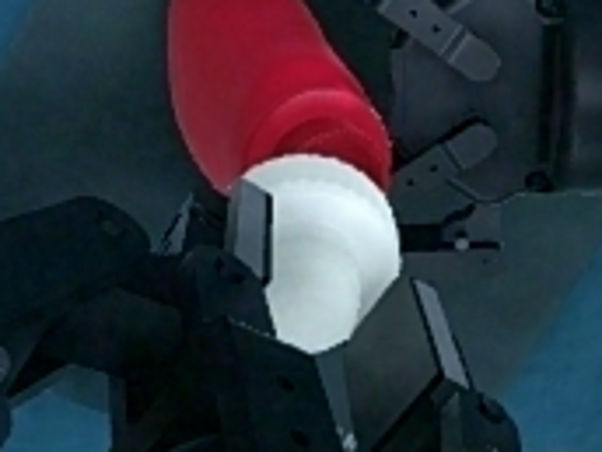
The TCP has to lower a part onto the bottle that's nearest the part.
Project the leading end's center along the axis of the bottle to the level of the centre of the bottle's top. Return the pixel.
(256, 172)
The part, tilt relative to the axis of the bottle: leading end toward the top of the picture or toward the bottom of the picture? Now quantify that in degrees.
up, 1.1°
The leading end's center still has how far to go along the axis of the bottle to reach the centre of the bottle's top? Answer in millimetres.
41.0 mm
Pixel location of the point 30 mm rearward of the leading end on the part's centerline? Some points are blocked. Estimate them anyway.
(306, 315)
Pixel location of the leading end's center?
(302, 240)
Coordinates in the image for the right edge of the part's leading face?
(396, 240)
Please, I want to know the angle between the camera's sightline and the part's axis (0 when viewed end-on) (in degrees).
26.5°
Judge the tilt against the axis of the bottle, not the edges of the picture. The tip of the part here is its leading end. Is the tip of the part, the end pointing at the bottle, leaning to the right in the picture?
Yes
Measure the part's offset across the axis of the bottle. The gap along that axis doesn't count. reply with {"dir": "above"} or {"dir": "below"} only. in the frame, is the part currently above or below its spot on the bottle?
{"dir": "above"}
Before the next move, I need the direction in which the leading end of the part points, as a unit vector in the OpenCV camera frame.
[-0.01, -0.28, 0.96]
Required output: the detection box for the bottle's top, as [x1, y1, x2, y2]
[277, 130, 389, 241]
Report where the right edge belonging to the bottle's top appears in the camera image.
(390, 180)
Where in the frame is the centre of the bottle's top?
(334, 187)
